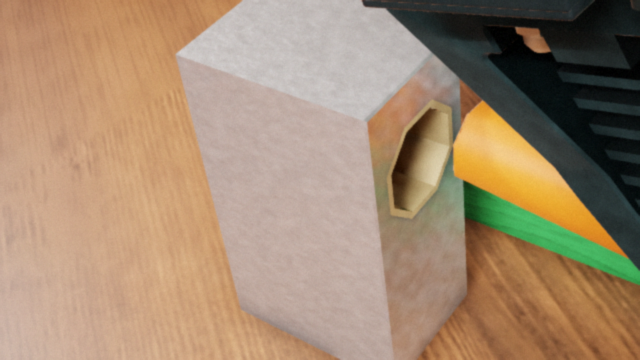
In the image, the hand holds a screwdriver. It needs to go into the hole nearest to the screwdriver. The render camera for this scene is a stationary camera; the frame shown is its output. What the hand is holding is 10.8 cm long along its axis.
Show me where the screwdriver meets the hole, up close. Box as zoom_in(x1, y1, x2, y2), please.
zoom_in(280, 0, 620, 340)
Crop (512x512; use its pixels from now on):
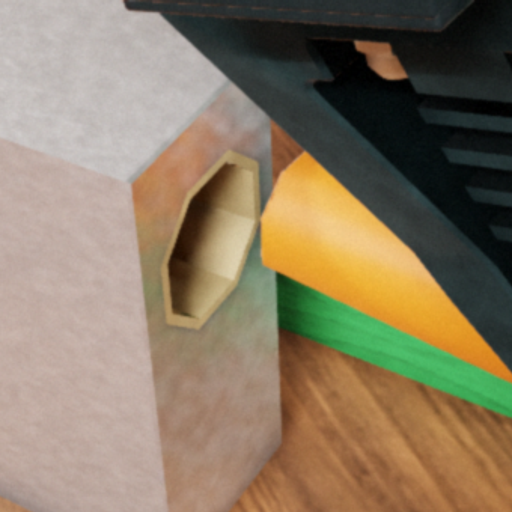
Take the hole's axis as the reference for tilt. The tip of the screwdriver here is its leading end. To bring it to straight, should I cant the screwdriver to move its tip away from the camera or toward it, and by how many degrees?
Tip toward the camera, 3°
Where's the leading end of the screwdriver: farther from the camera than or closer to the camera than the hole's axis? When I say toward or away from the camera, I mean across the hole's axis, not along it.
Farther
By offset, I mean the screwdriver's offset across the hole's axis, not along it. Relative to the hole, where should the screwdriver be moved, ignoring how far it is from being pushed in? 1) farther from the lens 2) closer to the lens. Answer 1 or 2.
2
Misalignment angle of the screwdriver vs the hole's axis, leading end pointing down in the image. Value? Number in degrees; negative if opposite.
-5
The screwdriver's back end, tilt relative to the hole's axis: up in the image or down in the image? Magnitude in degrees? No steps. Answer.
Down, 5°
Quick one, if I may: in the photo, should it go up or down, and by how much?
Down, 8.4 mm
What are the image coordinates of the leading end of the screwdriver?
(295, 205)
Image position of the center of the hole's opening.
(213, 241)
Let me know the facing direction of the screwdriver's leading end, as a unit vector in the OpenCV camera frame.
[-0.75, -0.39, 0.54]
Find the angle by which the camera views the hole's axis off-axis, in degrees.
65°
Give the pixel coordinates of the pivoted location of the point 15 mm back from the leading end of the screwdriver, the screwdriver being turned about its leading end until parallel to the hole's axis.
(396, 239)
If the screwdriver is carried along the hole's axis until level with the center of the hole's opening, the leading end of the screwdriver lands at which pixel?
(247, 188)
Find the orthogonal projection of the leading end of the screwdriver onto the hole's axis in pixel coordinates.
(261, 259)
